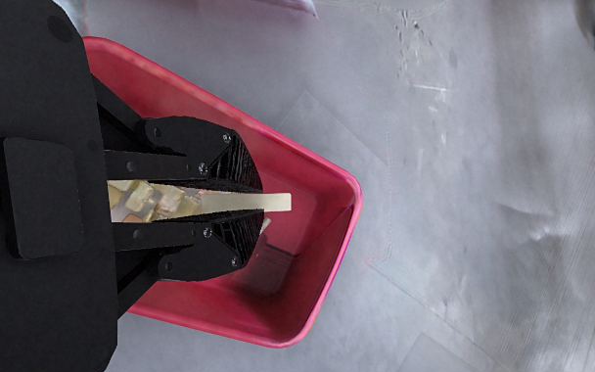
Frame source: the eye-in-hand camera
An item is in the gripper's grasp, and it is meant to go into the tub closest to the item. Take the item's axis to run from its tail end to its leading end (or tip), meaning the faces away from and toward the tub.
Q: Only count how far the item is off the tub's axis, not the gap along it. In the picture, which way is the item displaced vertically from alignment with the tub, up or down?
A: Up
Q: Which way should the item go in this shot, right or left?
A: It should go left.
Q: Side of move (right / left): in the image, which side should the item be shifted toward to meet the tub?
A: Left
